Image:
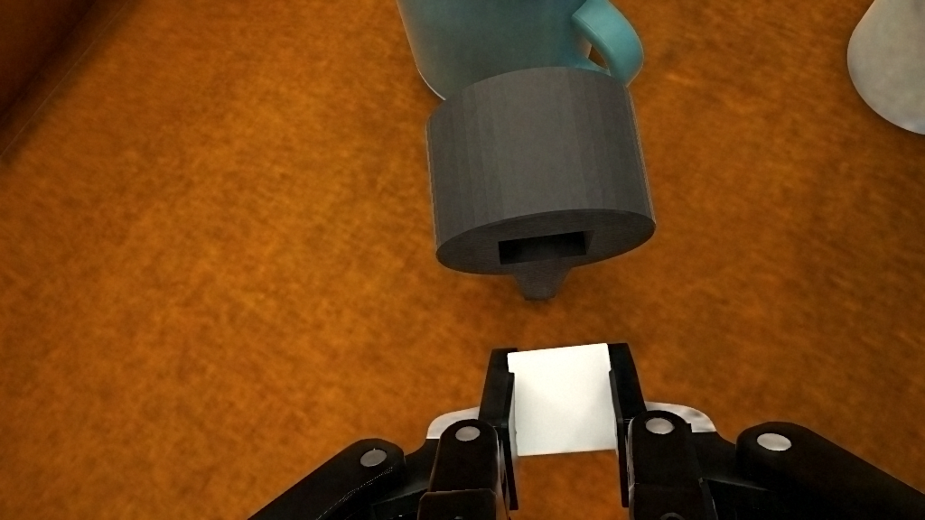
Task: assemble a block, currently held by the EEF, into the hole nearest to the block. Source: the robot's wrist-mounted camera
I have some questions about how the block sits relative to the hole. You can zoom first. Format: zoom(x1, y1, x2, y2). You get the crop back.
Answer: zoom(350, 120, 730, 500)
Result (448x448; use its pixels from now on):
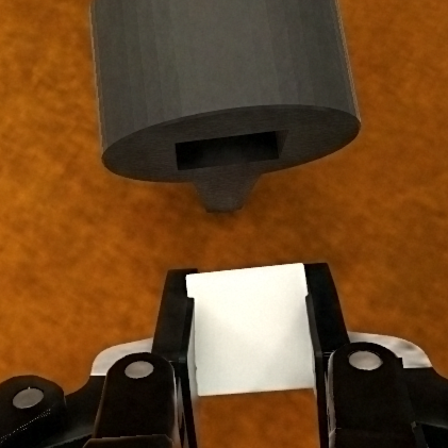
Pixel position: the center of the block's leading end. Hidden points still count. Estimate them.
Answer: (246, 274)
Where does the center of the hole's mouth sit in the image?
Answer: (229, 151)
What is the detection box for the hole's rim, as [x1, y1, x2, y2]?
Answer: [172, 129, 289, 170]
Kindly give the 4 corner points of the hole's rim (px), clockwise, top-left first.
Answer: (172, 143), (289, 129), (279, 158), (177, 170)
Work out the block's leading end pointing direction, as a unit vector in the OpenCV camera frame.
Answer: [-0.08, -0.96, 0.26]
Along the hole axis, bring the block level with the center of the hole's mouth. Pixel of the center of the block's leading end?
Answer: (230, 153)
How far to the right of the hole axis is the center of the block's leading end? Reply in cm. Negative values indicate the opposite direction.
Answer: 0.02
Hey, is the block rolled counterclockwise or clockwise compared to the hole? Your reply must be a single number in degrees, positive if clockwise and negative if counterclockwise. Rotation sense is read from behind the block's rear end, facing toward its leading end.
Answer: -5
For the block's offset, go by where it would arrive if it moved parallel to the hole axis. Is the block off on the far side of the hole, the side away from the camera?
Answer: Yes
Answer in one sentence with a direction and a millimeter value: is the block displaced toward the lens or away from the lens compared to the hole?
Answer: It is displaced 2.0 mm away from the lens.
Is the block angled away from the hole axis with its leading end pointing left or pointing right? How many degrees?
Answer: Right, 1°
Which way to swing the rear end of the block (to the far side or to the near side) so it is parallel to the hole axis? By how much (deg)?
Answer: Far side, 1°
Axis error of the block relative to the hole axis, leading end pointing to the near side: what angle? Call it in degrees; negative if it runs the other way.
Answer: -1
